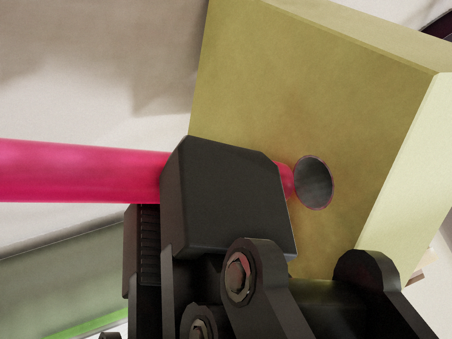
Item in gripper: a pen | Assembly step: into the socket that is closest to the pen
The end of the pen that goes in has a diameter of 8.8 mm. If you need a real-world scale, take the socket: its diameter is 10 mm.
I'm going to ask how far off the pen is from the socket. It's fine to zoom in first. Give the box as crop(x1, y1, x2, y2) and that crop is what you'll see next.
crop(220, 120, 360, 260)
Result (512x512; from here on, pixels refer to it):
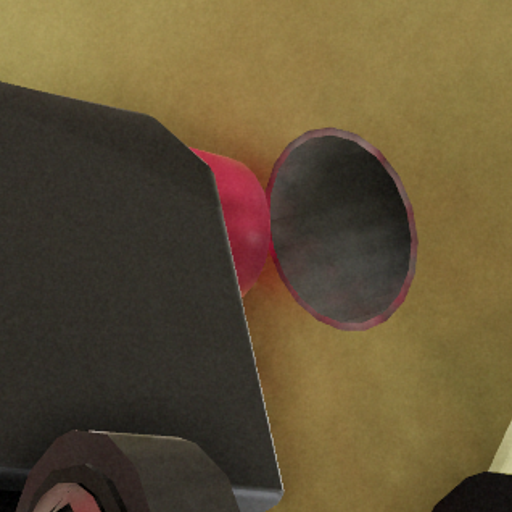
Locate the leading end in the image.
(238, 231)
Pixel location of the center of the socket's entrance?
(336, 229)
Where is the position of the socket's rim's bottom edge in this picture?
(359, 323)
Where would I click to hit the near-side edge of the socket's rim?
(407, 213)
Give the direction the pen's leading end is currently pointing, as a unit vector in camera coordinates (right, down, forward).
[0.84, 0.05, 0.54]
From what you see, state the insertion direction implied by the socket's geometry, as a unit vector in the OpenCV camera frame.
[0.82, -0.15, 0.56]
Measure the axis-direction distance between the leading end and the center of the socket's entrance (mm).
1
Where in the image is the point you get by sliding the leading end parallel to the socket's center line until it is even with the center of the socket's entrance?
(253, 228)
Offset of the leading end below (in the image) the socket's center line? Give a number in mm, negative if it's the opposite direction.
-1
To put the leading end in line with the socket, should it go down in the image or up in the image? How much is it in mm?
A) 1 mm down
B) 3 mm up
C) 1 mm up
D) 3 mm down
A
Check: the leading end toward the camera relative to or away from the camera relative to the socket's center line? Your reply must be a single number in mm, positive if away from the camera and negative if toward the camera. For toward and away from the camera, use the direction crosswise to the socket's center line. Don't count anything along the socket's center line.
6
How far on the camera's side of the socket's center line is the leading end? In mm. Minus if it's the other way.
-6
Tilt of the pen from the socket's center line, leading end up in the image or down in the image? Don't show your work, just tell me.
Down
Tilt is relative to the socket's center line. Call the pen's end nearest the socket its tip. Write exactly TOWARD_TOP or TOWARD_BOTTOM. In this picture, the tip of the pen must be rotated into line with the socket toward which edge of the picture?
TOWARD_TOP
